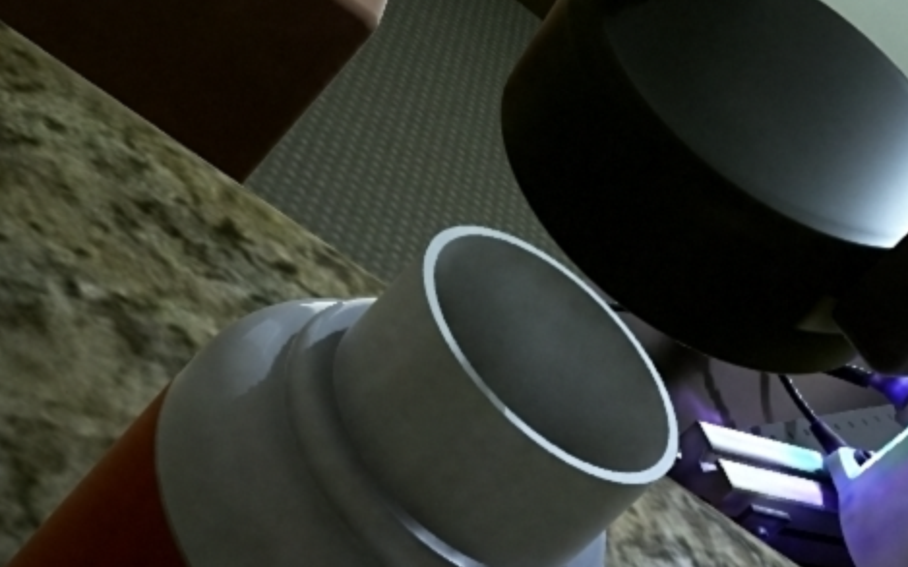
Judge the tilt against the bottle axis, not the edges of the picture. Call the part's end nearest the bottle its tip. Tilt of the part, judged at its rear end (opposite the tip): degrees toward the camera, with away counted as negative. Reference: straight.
14°

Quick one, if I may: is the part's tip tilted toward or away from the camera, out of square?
Away

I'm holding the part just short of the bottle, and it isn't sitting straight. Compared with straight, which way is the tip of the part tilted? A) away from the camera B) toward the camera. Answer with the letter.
A

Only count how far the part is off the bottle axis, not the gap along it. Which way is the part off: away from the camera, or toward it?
toward

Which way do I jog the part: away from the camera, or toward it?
away

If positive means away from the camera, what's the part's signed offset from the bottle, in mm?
-4.2 mm

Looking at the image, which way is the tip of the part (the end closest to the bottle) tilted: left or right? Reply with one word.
right
